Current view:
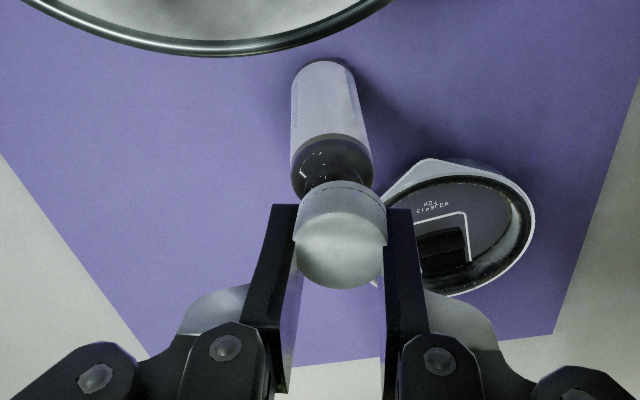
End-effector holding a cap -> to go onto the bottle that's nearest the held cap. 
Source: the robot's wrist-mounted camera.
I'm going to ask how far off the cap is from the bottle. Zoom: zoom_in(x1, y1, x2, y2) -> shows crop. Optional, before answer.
zoom_in(250, 100, 440, 290)
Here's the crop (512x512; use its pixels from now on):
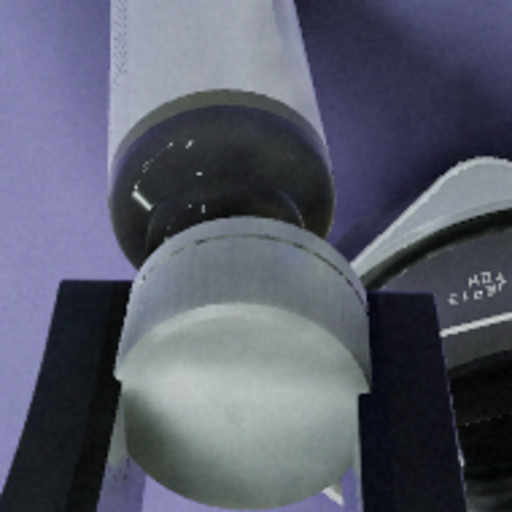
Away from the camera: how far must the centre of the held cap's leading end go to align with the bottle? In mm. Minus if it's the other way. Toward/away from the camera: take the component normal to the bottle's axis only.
4.3
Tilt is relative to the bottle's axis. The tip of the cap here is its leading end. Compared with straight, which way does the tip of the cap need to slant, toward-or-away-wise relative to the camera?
Toward the camera
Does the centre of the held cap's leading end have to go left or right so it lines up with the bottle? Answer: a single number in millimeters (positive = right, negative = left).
-1.2
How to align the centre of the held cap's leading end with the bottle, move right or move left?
left
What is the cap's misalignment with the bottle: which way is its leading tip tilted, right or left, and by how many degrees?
Right, 6 degrees
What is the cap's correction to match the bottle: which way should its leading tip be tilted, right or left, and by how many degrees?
Left, 6 degrees
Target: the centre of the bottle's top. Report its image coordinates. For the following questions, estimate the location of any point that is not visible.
(228, 268)
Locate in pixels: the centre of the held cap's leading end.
(247, 321)
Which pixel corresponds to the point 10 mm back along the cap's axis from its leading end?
(242, 388)
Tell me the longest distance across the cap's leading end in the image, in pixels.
243 px
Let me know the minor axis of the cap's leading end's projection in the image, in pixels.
202 px
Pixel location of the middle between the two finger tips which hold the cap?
(247, 370)
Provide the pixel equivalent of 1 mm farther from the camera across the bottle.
7.7
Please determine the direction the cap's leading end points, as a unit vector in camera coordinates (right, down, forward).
[0.08, -0.51, 0.86]
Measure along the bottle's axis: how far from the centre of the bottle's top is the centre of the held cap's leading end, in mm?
12.7 mm
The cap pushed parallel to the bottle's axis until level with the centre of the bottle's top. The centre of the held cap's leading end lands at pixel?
(237, 233)
